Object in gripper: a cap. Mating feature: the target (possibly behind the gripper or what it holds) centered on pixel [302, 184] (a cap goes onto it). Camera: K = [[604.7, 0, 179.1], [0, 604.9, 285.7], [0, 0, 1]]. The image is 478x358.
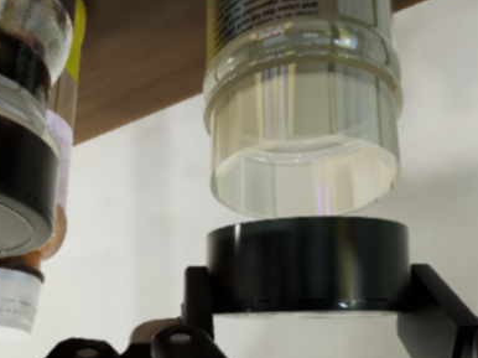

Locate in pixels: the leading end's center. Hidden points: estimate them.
(303, 234)
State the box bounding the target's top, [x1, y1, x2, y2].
[215, 138, 396, 220]
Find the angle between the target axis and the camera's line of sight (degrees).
63
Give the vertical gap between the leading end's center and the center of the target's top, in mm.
12.6
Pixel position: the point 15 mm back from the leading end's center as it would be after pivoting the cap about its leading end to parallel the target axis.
(305, 287)
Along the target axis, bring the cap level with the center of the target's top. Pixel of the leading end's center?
(302, 193)
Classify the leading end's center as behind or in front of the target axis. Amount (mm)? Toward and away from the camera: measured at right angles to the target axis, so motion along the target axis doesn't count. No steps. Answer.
5.0 mm behind
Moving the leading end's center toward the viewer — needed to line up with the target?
yes
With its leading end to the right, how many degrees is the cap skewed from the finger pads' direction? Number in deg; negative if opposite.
0
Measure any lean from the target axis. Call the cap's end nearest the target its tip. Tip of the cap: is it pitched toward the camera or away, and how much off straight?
Toward, 13°
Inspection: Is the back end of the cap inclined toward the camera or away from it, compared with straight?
The back end is inclined 13° away from the camera.
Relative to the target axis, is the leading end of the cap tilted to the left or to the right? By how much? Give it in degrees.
1° right
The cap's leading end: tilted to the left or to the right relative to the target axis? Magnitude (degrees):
1° right
